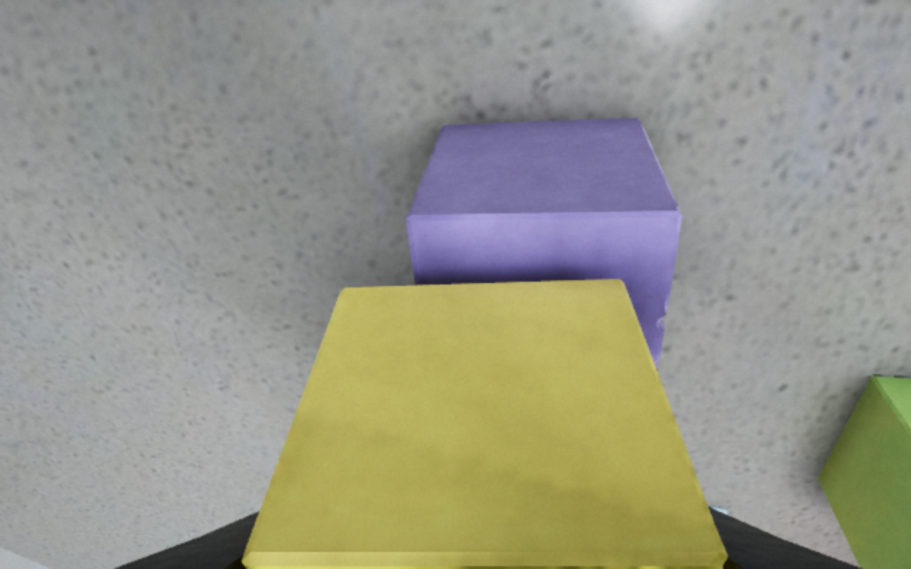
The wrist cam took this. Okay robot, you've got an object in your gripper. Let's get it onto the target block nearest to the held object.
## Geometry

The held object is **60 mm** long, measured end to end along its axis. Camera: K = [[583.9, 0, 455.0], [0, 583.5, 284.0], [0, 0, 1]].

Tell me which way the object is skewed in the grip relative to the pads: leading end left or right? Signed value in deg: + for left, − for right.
0
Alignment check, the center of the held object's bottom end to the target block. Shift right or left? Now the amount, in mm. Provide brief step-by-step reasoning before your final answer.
Leading end at [484, 382], target block at [539, 313]
Gap along the axis ≈ 8.8 mm
Pushed straight on, it lands at [487, 356]
Its miss has a component of 49.6 px left
Scale that way ≈ 4.37 px/mm
Offset = 49.6 / 4.37 = 11.4 mm
Final answer: Right, 11.4 mm
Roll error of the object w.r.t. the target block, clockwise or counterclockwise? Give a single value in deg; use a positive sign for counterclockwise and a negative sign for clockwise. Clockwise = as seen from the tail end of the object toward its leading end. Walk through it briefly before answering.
Across its leading end, its midline runs from [360, 385] to [612, 380]
Matched to the target block, that would run from [361, 386] to [612, 379]
So it's rolled about 1° clockwise
Final answer: -1
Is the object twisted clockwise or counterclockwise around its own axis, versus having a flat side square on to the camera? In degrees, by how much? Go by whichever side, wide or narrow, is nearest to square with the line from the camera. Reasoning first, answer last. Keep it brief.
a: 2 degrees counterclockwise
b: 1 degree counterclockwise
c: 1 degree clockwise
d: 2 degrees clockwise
Across its leading end, its midline runs from [360, 385] to [612, 380]
Square to the camera, that would run from [360, 382] to [611, 383]
So it's rolled about 2° counterclockwise
Final answer: a
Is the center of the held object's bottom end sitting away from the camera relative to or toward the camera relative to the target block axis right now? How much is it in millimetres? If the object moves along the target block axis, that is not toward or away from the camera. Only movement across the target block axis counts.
Away, 13.7 mm
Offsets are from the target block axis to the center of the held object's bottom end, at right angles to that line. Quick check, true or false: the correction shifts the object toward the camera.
True
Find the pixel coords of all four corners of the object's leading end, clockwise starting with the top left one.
[340, 285], [623, 276], [602, 463], [377, 465]
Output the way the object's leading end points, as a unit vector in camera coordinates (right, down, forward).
[0.04, -0.54, 0.84]
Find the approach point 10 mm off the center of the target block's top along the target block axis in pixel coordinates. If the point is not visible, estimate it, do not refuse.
[539, 342]
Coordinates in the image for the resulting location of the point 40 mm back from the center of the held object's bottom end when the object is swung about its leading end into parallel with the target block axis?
[467, 548]
